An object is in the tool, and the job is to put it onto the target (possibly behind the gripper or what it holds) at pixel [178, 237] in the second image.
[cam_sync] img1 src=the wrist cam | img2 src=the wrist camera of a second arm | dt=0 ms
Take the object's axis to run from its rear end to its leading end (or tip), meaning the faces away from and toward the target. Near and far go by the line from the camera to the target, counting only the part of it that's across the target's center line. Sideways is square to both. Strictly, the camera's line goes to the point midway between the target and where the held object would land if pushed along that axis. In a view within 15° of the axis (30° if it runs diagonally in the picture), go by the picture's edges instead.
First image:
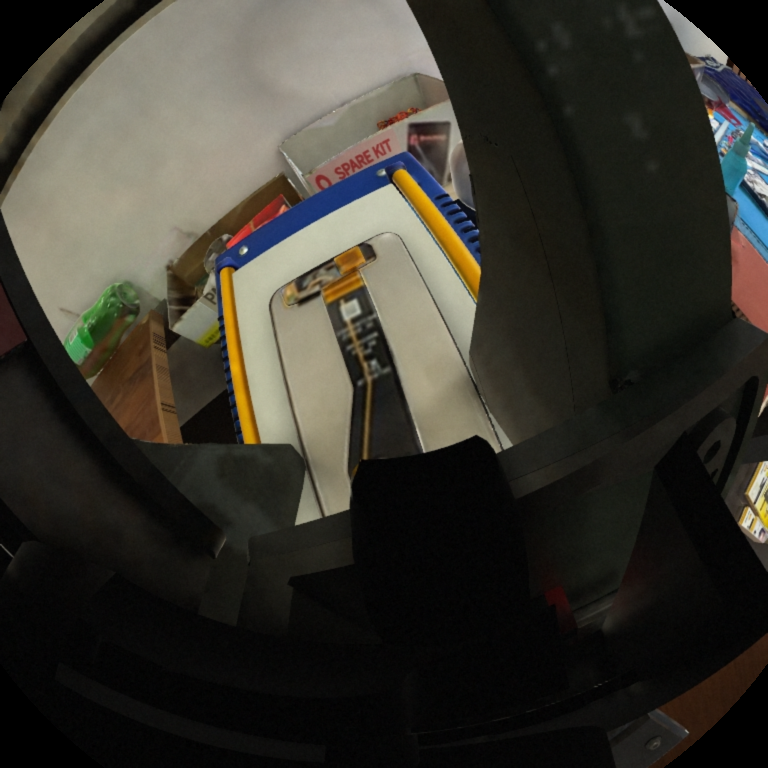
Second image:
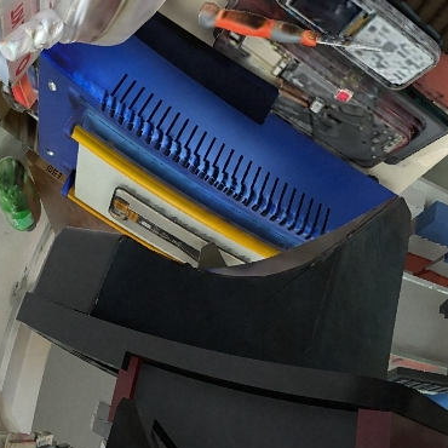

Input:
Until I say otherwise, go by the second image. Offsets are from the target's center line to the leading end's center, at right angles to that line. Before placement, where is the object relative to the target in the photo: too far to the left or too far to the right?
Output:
It's too far to the right.
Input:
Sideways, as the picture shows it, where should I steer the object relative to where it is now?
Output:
Further left
